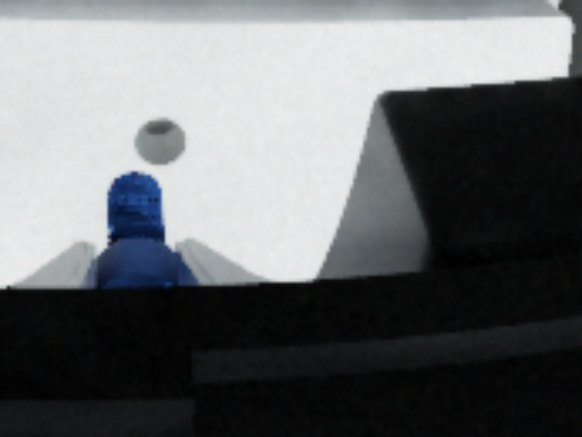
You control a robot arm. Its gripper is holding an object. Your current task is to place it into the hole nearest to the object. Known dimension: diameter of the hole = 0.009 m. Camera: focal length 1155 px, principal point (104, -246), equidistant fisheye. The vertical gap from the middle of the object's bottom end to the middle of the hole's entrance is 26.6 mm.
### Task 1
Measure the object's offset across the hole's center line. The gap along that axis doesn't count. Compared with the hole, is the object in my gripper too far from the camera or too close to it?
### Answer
It's too close to the camera.

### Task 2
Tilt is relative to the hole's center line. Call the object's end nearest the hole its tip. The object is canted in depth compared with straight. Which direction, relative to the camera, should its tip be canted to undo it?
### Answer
Away from the camera

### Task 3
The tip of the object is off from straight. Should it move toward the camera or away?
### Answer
away

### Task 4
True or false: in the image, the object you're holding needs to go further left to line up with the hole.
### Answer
False

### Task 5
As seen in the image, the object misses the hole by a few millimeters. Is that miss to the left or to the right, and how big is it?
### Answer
To the left, 4.9 mm

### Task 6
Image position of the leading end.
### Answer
(134, 191)

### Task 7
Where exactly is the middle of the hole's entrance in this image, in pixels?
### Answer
(160, 142)

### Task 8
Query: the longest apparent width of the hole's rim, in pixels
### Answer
51

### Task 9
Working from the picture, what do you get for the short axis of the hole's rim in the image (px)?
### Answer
45

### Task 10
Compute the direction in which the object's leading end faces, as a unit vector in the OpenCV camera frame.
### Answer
[0.00, -0.23, 0.97]

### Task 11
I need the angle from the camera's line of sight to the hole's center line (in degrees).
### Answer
23

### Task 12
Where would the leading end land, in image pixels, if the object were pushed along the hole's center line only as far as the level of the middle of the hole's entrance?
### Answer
(131, 127)

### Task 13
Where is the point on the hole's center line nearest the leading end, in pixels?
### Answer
(167, 207)
